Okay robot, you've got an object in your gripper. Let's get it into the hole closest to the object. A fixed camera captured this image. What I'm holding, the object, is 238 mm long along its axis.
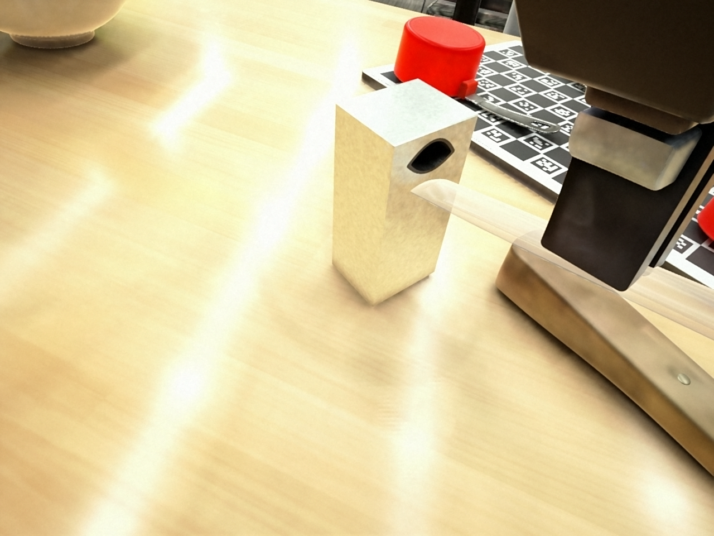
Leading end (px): [425, 185]
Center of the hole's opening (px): [432, 156]
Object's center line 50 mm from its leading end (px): [568, 248]
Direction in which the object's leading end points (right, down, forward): [-0.62, -0.44, 0.65]
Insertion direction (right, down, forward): [-0.59, -0.61, 0.52]
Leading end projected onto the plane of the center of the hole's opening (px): [418, 180]
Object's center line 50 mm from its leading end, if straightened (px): [551, 281]
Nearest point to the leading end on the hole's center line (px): [438, 161]
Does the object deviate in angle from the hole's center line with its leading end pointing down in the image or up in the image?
Down
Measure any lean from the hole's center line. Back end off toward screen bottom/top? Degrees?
Toward screen top, 10°
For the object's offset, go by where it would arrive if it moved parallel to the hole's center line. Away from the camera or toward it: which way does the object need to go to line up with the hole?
toward
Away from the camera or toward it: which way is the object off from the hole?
away
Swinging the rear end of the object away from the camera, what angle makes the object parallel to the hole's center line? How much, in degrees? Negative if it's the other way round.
7
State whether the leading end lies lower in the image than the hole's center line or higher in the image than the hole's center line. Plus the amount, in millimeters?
Lower, 8.5 mm
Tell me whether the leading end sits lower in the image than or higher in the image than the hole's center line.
Lower
